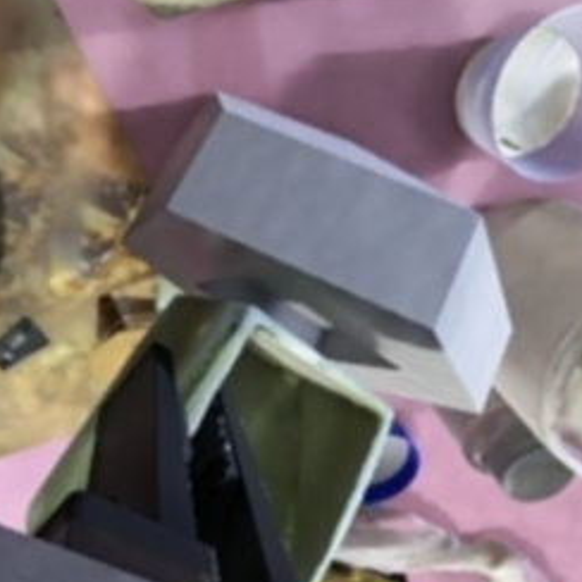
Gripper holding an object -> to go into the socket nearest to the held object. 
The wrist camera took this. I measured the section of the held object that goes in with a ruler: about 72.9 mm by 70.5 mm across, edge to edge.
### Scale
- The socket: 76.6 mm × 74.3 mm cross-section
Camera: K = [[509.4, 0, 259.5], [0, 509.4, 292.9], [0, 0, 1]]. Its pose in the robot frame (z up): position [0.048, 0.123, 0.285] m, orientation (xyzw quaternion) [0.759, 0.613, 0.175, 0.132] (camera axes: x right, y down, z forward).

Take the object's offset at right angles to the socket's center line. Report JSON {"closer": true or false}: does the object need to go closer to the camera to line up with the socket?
{"closer": false}
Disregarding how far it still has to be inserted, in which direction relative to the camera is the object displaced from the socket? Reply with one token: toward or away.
toward
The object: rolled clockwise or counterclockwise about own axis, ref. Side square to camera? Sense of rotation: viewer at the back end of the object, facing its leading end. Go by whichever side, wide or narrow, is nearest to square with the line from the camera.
Clockwise
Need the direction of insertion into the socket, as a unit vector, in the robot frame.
[-0.58, 0.62, -0.52]
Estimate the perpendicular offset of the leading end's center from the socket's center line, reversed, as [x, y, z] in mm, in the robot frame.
[18.5, -2.4, -23.5]
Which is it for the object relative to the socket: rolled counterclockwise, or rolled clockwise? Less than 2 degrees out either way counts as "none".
Clockwise
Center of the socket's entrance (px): (288, 324)
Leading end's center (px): (278, 346)
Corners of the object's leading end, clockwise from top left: (173, 289), (252, 301), (401, 413), (294, 374)
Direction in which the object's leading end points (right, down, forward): [0.51, -0.83, 0.22]
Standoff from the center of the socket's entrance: 15.3 mm
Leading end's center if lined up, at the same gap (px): (272, 356)
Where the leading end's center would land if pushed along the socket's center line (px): (296, 309)
